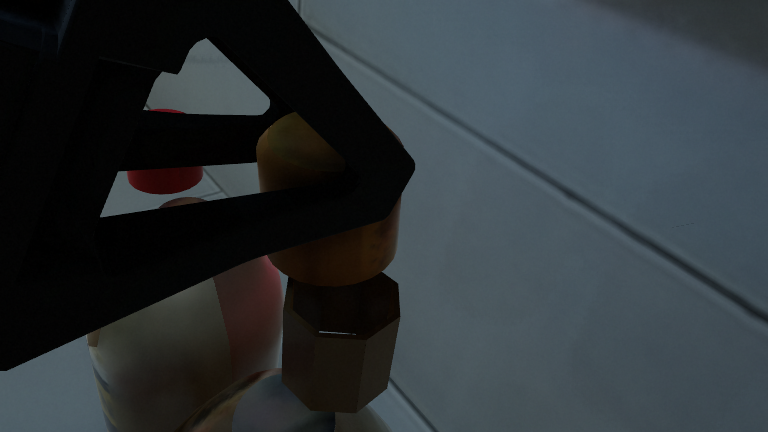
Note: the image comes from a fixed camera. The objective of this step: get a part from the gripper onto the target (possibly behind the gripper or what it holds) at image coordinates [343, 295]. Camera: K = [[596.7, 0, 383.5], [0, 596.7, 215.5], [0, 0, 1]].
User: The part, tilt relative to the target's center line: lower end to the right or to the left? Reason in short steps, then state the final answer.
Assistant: Lower end at (331, 239)
20 mm back along its center line: (333, 172)
If it were straight, that would be at (337, 171)
The difference has a component of 3.6 px to the left
At about 4.35 px/mm, that's 3.6 / 4.35 = 0.8 mm
Its back end leans asin(0.8 / 20) = 2° that way, so its lower end points to the right
Answer: Right
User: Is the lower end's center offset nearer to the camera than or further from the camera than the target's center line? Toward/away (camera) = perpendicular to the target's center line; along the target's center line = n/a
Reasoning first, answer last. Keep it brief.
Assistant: Lower end at (331, 239), target at (343, 295)
Gap along the axis ≈ 4.1 mm
Pushed straight on, it lands at (330, 251)
Its miss has a component of 42.6 px further from the camera
Scale that way ≈ 2.74 px/mm
Offset = 42.6 / 2.74 = 15.5 mm
Answer: Further
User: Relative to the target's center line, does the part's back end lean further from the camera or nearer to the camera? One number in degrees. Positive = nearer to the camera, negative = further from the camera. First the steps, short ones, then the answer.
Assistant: If it were straight, the part would be seen about 51° from end-on
It's seen about 51° from end-on
Its back end leans 51 - 51 = 0°
Answer: 0
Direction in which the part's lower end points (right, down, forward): [-0.07, 0.80, 0.60]
